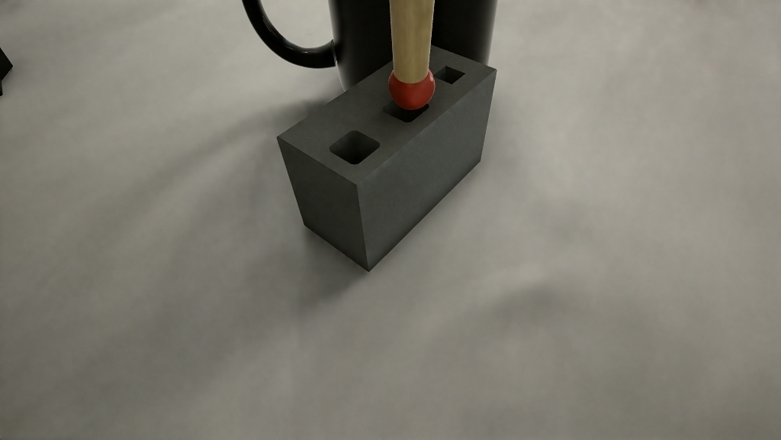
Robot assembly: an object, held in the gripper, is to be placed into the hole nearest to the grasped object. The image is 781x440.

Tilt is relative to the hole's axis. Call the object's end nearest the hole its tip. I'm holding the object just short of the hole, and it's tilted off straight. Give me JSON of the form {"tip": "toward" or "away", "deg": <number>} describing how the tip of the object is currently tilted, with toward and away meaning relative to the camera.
{"tip": "away", "deg": 9}
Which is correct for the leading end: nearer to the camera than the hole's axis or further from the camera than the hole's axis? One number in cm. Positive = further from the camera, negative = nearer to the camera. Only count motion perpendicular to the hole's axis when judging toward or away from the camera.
+0.06
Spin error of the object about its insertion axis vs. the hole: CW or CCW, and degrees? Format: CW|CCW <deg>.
CW 14
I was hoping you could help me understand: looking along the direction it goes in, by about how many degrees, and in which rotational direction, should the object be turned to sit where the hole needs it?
14° counterclockwise
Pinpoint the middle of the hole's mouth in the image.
(405, 107)
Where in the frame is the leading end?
(411, 100)
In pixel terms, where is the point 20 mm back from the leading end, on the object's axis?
(411, 50)
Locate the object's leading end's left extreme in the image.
(394, 100)
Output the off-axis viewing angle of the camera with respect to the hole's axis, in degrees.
55
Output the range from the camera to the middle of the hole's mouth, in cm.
14.7 cm
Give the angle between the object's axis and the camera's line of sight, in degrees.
47
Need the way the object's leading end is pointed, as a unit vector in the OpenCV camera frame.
[0.03, 0.51, 0.86]
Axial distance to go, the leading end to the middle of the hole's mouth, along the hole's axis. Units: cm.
0.24 cm
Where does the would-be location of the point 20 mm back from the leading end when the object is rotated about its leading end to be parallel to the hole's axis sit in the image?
(411, 44)
